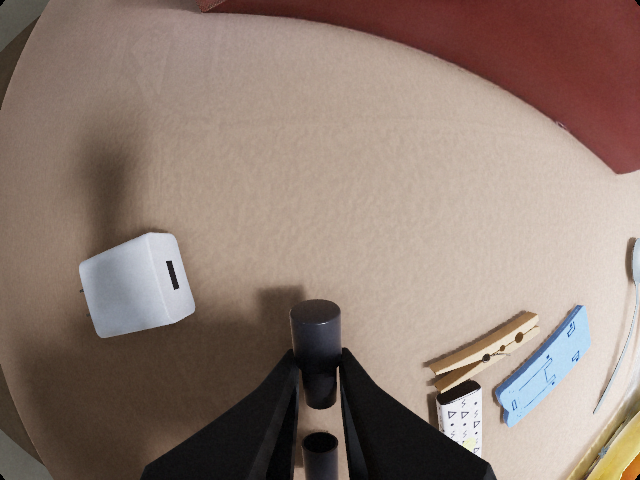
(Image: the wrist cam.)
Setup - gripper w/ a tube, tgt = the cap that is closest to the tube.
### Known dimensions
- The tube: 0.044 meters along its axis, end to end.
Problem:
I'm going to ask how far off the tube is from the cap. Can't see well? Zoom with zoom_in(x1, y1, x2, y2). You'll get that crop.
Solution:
zoom_in(210, 220, 470, 480)
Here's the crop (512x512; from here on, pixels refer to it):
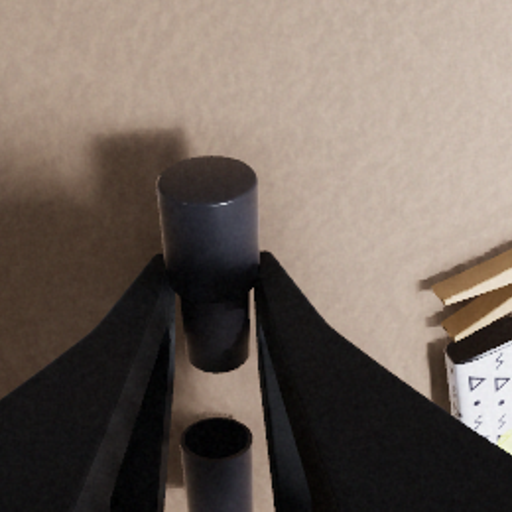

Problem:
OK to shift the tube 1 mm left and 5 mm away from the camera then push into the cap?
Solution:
Not yet. Swing the tube's tail end 14° away from the camera, pivoting on its leading end. Then make that move, and guide it straight in.

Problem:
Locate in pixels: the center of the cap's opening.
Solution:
[216, 438]

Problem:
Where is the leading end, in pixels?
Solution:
[218, 350]

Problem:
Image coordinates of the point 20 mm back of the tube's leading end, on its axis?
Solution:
[213, 281]

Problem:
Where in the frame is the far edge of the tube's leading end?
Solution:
[216, 329]

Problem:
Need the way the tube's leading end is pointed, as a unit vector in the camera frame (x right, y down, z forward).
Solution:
[0.04, 0.97, 0.24]

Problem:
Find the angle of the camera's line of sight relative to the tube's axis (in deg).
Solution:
43

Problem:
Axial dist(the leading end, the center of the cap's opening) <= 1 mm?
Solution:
no

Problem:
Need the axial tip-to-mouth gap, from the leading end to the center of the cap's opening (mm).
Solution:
30

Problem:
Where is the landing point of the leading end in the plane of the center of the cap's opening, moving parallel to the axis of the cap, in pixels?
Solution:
[223, 449]

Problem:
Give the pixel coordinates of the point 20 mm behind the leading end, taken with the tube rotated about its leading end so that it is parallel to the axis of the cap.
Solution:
[214, 268]

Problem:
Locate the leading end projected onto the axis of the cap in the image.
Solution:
[210, 340]
